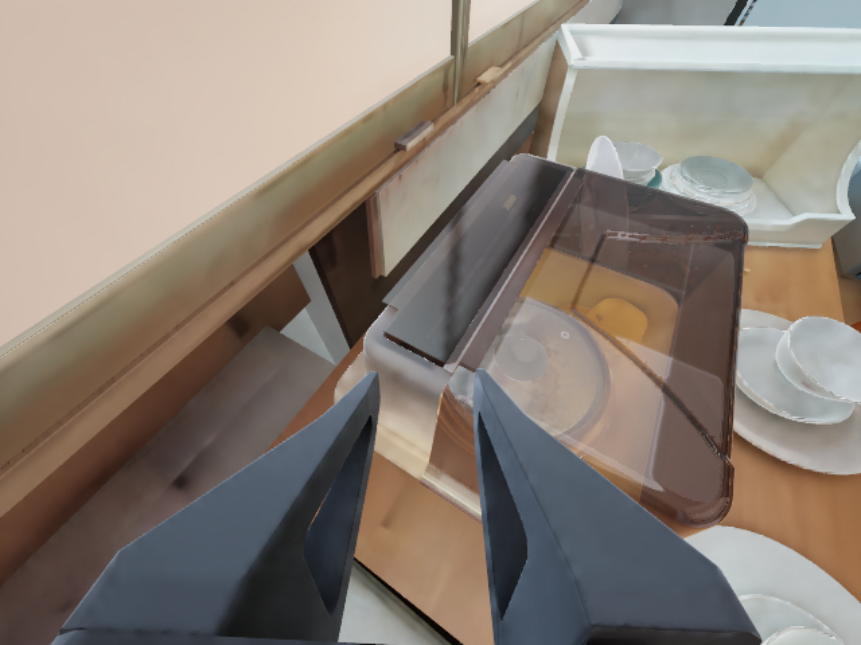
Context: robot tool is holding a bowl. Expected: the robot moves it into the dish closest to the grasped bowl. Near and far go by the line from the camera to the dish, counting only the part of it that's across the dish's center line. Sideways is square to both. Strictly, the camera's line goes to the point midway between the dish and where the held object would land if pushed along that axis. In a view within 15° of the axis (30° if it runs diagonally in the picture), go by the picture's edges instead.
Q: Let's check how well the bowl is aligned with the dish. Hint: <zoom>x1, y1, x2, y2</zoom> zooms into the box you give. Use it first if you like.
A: <zoom>621, 270, 861, 510</zoom>
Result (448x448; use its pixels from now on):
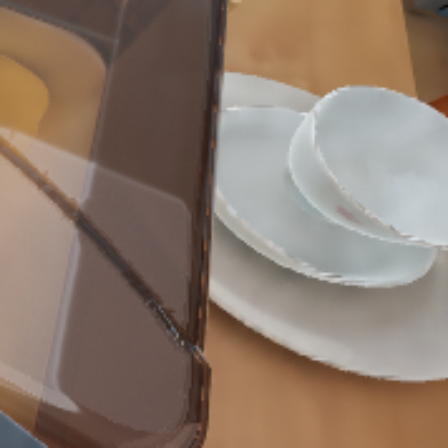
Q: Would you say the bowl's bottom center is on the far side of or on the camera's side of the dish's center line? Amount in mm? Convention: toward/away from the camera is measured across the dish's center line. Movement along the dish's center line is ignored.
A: Hard to tell from this view: somewhere between 10.0 mm to the camera's side and 1.0 mm to the far side. I'd look again from closer, or from another side.
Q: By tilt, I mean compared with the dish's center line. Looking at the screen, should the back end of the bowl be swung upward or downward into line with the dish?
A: upward
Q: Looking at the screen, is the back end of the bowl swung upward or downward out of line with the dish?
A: downward
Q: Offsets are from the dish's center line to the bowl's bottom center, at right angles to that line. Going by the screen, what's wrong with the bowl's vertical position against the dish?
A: It's low
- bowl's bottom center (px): (319, 189)
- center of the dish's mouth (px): (314, 186)
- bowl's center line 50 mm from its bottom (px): (394, 166)
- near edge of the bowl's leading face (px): (293, 202)
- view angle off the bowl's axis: 50.7°
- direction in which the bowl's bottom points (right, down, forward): [0.00, 0.46, 0.89]
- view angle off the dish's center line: 52.5°
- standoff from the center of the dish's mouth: 4.7 mm
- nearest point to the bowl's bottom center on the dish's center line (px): (319, 183)
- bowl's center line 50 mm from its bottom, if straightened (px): (387, 157)
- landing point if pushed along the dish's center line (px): (314, 192)
